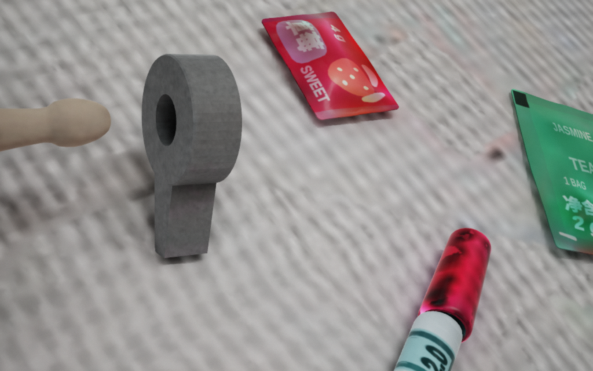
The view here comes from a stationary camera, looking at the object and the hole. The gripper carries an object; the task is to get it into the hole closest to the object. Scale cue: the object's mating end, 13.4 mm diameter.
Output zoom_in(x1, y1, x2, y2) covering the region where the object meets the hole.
zoom_in(0, 0, 330, 330)
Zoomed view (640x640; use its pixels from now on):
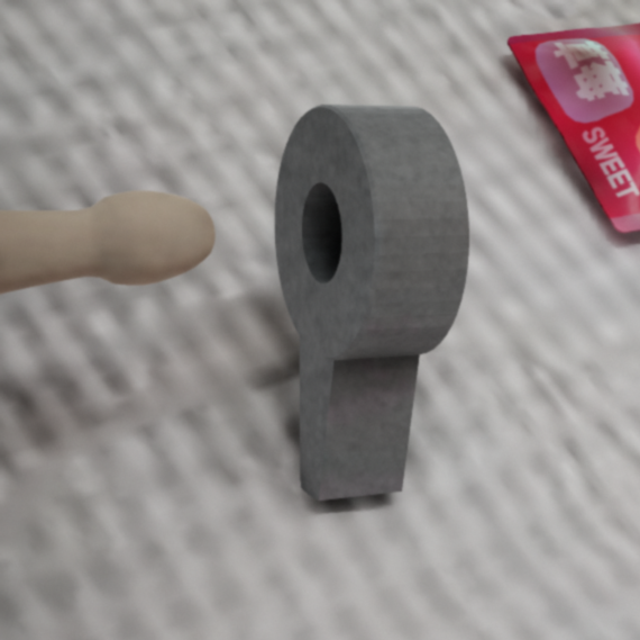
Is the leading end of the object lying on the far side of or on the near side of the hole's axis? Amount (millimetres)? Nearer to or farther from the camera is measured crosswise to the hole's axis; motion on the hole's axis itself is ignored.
3.6 mm to the near side
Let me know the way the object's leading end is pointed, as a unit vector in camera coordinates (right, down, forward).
[0.88, -0.13, 0.46]
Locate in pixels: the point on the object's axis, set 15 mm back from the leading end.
(109, 240)
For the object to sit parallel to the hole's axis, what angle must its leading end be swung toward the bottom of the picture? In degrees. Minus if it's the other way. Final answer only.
4
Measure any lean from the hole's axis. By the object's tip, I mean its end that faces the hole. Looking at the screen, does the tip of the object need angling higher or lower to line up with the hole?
Lower
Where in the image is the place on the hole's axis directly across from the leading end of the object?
(204, 236)
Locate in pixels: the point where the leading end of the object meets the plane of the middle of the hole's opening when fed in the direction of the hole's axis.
(330, 228)
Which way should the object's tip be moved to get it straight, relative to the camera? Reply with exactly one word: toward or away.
away
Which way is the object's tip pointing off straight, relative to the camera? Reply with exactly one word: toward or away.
toward
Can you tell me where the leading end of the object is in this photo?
(212, 230)
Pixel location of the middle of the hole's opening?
(321, 233)
